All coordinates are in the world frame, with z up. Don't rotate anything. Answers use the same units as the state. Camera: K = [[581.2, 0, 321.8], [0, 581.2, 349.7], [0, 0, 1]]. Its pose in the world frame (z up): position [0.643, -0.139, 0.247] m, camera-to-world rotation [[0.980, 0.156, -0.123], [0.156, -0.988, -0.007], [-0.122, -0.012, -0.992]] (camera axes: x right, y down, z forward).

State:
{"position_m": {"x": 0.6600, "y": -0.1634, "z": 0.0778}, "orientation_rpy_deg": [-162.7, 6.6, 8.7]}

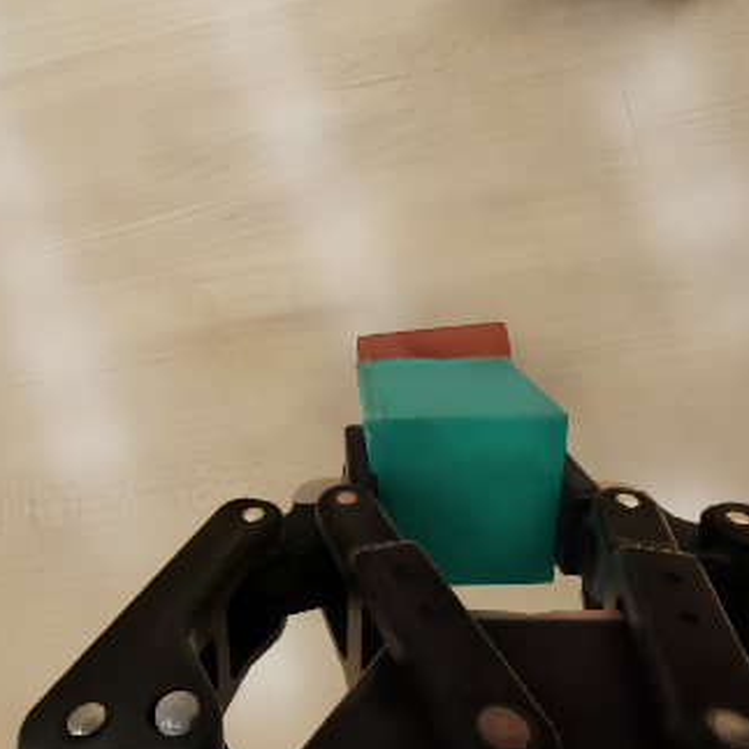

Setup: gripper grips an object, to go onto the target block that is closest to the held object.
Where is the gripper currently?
{"x": 0.6600, "y": -0.1634, "z": 0.0778}
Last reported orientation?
[-162.7, 6.6, 8.7]
